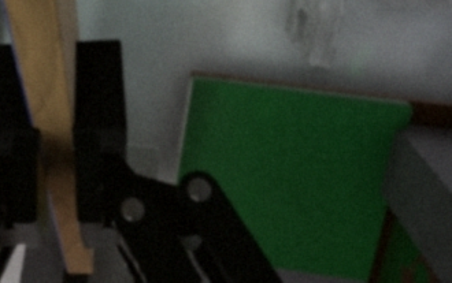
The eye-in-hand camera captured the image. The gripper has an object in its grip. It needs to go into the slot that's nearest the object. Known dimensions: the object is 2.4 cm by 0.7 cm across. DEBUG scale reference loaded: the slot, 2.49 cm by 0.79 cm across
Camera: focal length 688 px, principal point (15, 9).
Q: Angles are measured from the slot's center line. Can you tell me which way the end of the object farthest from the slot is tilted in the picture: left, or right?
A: Left
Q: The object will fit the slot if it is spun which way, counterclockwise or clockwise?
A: clockwise
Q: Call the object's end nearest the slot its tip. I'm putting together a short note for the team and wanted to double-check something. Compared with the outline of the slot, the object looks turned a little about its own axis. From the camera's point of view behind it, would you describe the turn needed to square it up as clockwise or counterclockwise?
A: Clockwise
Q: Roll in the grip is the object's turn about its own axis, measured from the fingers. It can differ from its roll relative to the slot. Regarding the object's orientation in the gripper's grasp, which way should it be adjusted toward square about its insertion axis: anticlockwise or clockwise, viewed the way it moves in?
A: Anticlockwise
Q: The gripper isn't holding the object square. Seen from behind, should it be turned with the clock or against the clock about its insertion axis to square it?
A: It should be turned against the clock.
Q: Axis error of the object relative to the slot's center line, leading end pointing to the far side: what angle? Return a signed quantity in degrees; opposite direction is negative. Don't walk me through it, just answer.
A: +5
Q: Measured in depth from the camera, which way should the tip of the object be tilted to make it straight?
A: Toward the camera
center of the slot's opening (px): (79, 242)
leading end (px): (80, 227)
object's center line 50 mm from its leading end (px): (68, 147)
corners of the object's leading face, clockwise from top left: (69, 184), (94, 185), (93, 274), (66, 273)
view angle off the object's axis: 19°
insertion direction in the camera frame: [0.02, 0.66, 0.75]
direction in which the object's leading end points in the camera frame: [0.13, 0.59, 0.80]
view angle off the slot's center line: 23°
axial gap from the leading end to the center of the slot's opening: 10.2 mm
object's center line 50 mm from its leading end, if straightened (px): (92, 130)
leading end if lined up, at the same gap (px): (81, 227)
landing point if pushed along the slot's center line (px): (79, 242)
